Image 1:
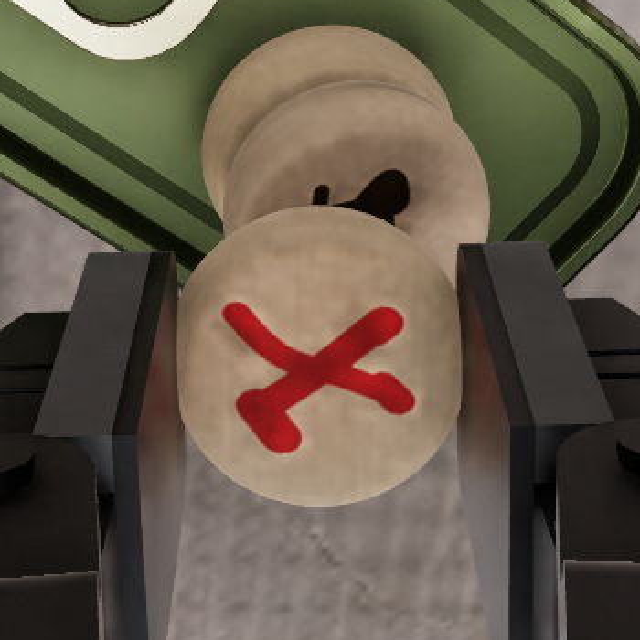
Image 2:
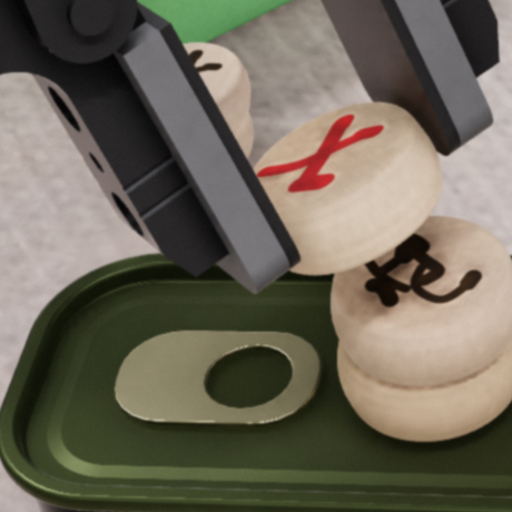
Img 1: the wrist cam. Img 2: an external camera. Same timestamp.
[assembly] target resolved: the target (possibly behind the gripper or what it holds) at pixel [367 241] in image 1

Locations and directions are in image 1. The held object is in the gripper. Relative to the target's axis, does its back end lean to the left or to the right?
Left

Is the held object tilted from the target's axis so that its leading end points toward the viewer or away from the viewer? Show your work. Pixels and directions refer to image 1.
If it were straight, the held object would be seen about 37° from end-on
It's seen about 21° from end-on
Its back end leans 37 - 21 = 16° toward the viewer, so its leading end points away from the viewer
=> Away
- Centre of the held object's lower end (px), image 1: [318, 333]
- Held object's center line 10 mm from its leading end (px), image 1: [319, 379]
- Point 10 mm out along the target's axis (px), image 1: [390, 304]
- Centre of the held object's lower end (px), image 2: [360, 219]
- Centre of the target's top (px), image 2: [420, 270]
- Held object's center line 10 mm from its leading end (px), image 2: [326, 156]
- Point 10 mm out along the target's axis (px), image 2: [409, 212]
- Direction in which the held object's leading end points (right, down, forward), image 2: [0.42, 0.76, 0.50]
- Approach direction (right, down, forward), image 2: [0.15, 0.73, 0.66]
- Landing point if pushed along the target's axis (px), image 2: [375, 295]
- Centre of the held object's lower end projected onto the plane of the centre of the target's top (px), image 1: [292, 249]

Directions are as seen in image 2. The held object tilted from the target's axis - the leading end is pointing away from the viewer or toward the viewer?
Toward

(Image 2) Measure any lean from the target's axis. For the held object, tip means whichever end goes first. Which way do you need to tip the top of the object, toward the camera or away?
toward
